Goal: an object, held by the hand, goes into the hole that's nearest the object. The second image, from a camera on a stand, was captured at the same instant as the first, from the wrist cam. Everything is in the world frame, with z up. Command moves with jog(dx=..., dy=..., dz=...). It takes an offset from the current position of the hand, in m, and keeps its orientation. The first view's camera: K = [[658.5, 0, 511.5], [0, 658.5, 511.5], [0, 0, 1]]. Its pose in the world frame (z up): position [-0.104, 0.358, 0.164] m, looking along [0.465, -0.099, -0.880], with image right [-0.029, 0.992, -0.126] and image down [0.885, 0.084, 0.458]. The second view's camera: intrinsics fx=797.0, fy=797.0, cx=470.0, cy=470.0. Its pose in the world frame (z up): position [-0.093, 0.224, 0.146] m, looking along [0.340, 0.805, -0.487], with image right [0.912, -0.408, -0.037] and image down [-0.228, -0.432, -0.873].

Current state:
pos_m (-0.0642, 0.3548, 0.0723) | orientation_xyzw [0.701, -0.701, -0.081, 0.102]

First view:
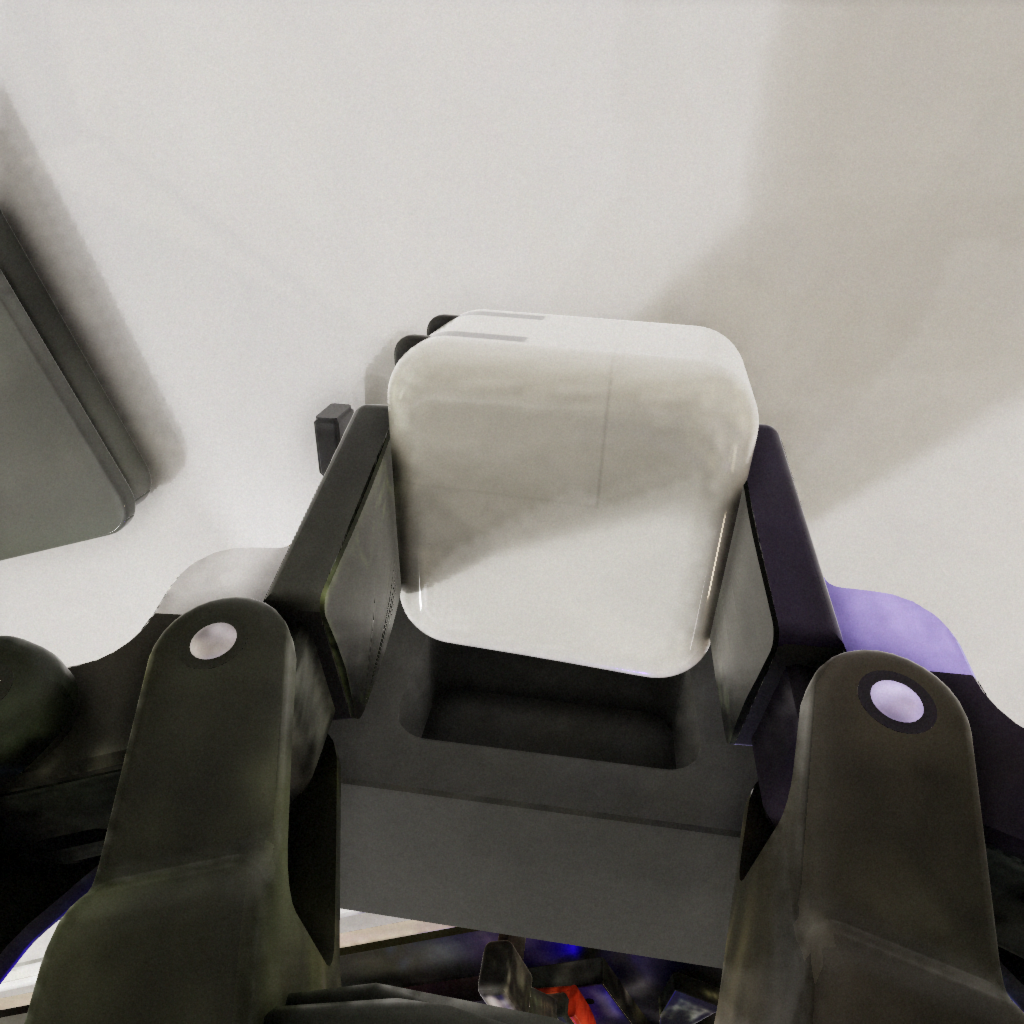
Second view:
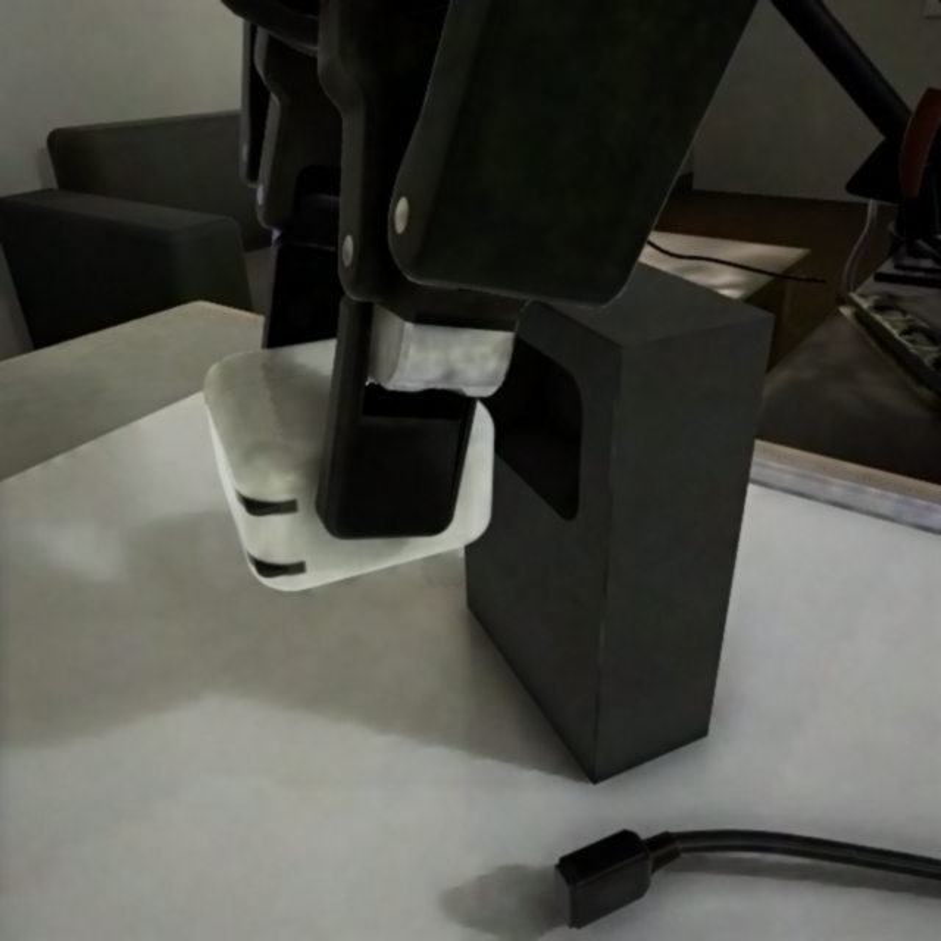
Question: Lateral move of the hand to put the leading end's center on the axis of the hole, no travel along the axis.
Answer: jog(dx=0.0000, dy=-0.0001, dz=0.0002)
